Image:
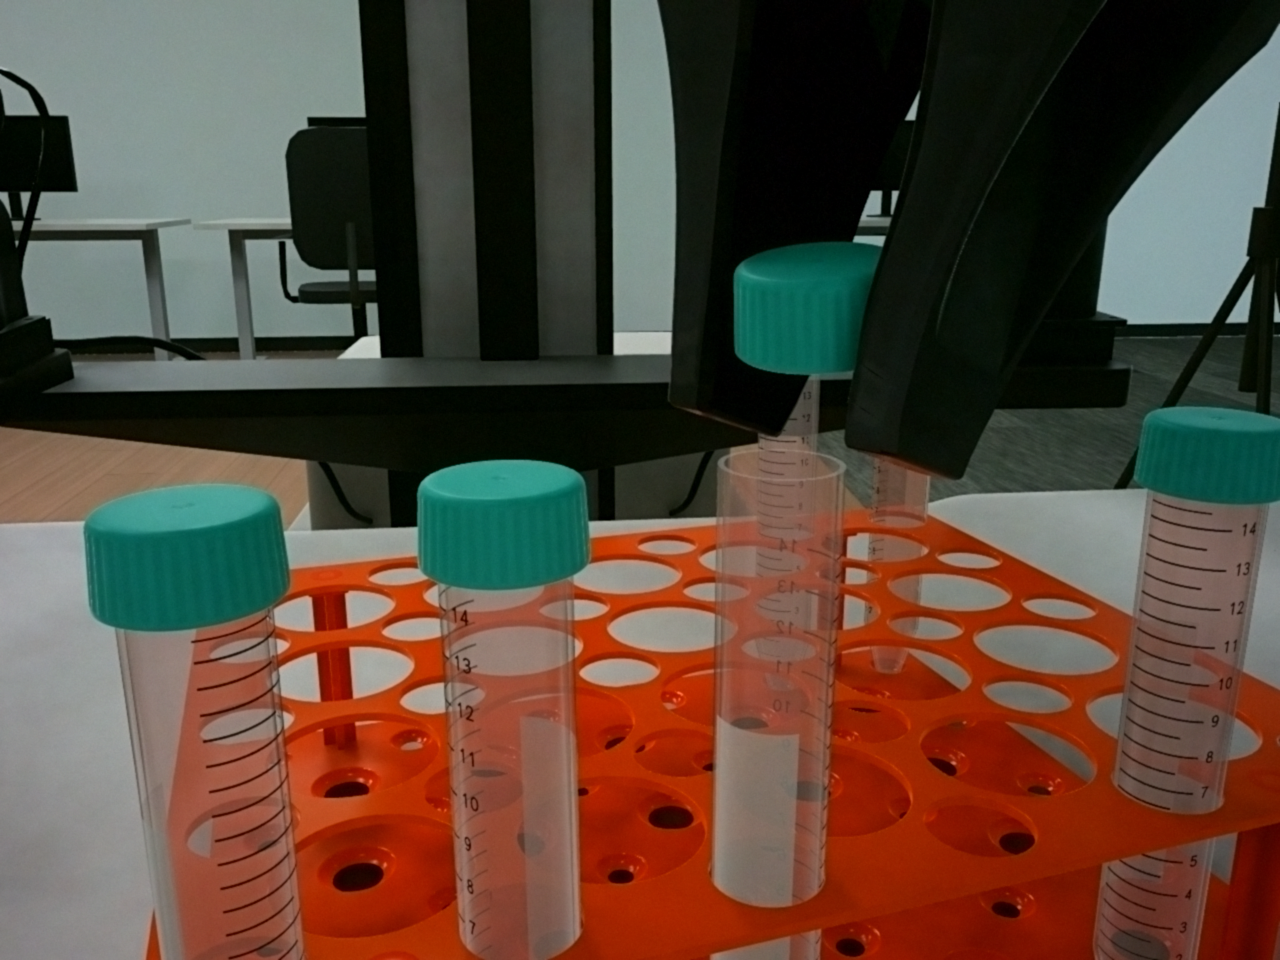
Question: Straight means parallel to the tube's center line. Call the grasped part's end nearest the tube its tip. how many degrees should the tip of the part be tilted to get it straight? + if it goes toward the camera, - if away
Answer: +11°
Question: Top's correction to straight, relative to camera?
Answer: 11° away from the camera.
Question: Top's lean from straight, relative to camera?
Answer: 11° toward the camera.
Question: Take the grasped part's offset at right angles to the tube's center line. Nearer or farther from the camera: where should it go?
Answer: farther
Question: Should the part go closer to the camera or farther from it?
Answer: Farther
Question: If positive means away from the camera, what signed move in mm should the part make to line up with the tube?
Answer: +3.9 mm
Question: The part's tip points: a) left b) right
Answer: b
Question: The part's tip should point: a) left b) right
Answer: a
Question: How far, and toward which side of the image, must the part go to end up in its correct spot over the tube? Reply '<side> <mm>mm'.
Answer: left 4.4mm
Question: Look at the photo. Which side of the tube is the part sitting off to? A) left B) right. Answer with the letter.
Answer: B
